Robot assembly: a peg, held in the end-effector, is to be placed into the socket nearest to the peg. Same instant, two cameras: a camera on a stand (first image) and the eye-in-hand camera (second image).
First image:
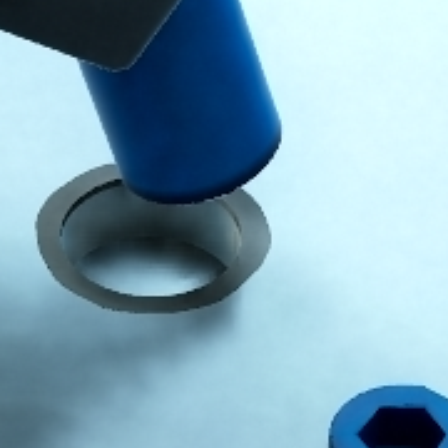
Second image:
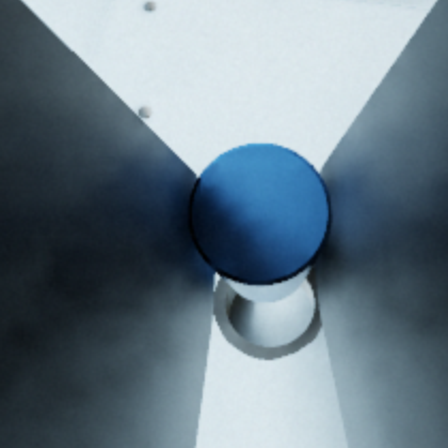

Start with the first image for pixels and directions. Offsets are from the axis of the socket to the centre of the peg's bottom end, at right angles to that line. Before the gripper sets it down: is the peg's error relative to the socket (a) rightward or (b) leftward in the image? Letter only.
a

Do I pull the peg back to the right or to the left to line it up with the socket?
left

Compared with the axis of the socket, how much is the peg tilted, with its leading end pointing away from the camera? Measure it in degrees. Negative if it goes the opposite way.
-2

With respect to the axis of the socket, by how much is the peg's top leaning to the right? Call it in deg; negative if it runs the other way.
-17

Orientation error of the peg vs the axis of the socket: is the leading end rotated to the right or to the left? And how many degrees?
17° right
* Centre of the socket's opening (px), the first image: [151, 234]
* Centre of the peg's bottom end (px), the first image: [201, 151]
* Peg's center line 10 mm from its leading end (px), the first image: [172, 69]
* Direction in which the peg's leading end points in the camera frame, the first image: [0.23, 0.73, 0.65]
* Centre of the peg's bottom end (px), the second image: [265, 258]
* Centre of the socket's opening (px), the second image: [269, 302]
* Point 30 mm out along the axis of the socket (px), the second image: [262, 238]
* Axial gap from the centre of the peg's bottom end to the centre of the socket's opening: 10.9 mm
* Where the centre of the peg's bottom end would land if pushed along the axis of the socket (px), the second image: [267, 280]
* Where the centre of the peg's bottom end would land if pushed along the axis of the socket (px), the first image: [199, 238]

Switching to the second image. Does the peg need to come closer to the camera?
Yes.

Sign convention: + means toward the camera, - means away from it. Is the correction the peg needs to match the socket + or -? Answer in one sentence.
The correction is +.
